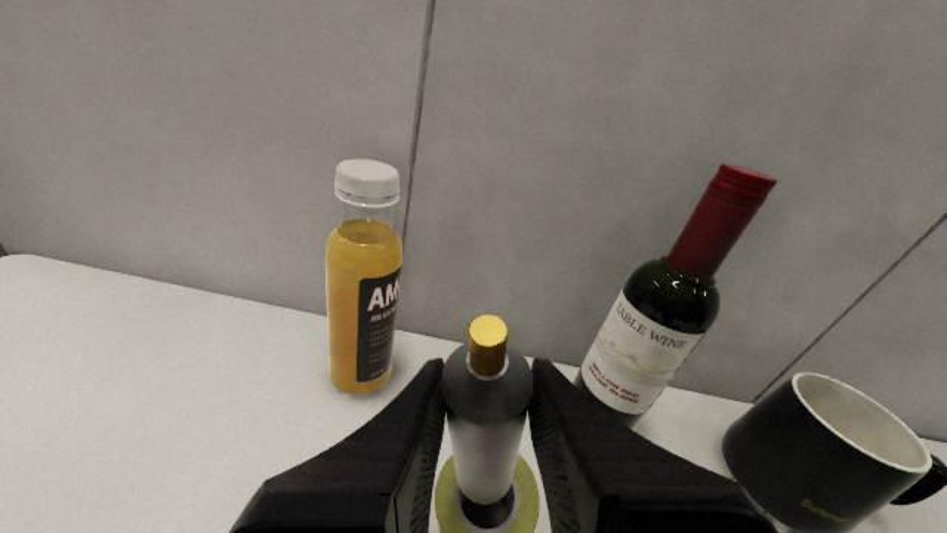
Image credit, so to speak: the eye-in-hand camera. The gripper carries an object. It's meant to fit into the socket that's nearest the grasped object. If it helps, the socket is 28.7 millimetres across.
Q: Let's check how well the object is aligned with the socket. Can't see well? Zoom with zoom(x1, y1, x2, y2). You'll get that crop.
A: zoom(380, 293, 620, 533)
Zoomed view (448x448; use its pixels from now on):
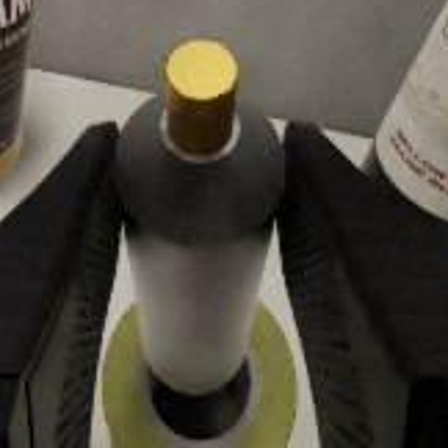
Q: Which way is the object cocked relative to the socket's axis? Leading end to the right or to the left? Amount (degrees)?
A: 1° right
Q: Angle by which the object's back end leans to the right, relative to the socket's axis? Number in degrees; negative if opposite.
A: -1
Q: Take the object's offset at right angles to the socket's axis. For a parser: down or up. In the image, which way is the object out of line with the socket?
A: up
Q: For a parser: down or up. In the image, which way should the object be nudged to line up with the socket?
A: down
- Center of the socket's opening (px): [199, 377]
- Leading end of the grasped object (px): [194, 334]
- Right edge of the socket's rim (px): [250, 377]
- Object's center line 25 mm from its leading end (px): [195, 304]
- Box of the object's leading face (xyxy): [143, 279, 246, 395]
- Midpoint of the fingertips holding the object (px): [195, 167]
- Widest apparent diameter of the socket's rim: 121 px
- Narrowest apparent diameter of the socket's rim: 103 px
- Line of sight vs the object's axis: 14°
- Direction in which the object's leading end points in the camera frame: [0.01, 0.71, 0.70]
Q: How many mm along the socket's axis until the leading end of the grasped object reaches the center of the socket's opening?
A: Unclear from nearly end-on: roughly 11 to 34 mm. A look from the side would help.
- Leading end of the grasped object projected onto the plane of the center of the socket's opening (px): [193, 348]
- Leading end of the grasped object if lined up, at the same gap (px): [200, 363]
